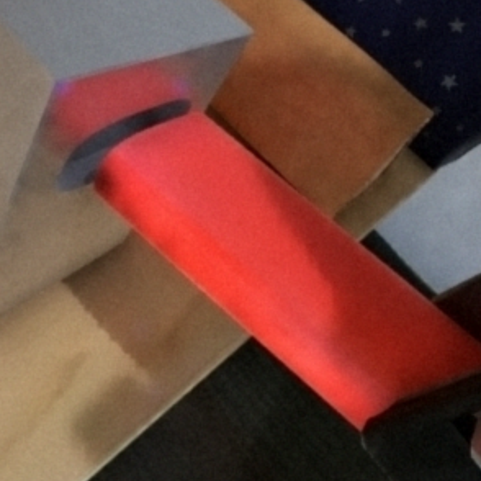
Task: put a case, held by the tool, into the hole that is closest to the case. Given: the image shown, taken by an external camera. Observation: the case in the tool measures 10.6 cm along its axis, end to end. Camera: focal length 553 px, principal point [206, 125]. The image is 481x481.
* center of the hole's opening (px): [130, 142]
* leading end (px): [154, 150]
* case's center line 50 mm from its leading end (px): [301, 275]
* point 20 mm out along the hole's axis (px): [182, 196]
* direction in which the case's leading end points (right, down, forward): [-0.73, -0.58, 0.36]
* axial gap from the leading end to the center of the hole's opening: 4.2 mm
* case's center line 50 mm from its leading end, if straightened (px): [290, 289]
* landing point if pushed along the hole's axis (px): [144, 140]
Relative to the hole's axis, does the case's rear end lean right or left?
right
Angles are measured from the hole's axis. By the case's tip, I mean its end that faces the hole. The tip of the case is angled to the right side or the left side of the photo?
It is angled to the left side.
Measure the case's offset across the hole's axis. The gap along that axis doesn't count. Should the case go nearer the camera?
Yes
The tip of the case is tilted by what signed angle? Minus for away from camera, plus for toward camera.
-6°
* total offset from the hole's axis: 6.9 mm
